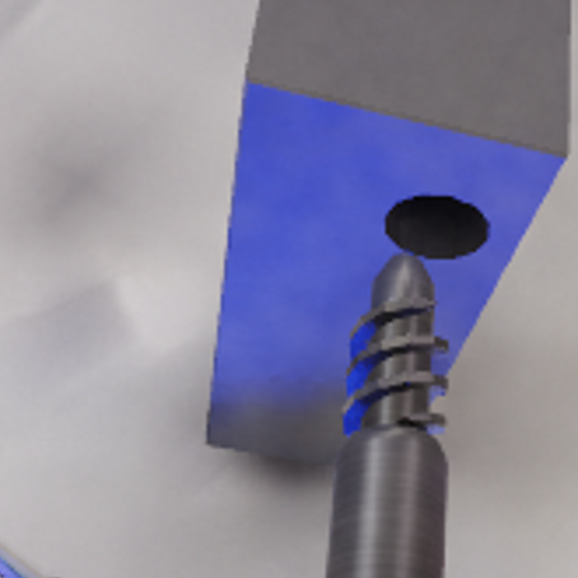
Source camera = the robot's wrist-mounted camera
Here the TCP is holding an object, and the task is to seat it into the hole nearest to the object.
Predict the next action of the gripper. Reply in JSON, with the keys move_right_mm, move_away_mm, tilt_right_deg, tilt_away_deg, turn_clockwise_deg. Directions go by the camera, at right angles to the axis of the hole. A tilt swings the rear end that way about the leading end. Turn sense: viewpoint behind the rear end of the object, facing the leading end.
{"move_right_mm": 3.9, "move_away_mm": 12.1, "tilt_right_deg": -1, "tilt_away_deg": -1, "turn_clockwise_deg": 0}
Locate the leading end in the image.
[405, 260]
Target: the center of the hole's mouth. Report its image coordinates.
[437, 228]
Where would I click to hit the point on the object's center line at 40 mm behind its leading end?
[385, 564]
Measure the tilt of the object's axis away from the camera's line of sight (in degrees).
56.3°
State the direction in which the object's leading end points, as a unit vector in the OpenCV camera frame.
[0.02, -0.91, 0.42]
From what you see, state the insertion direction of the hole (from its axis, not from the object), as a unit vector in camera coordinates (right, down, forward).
[0.04, -0.90, 0.44]
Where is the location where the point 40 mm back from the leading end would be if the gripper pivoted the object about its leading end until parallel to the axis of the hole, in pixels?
[376, 561]
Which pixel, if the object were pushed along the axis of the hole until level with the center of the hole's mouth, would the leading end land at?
[414, 170]
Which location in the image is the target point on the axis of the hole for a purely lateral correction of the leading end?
[430, 314]
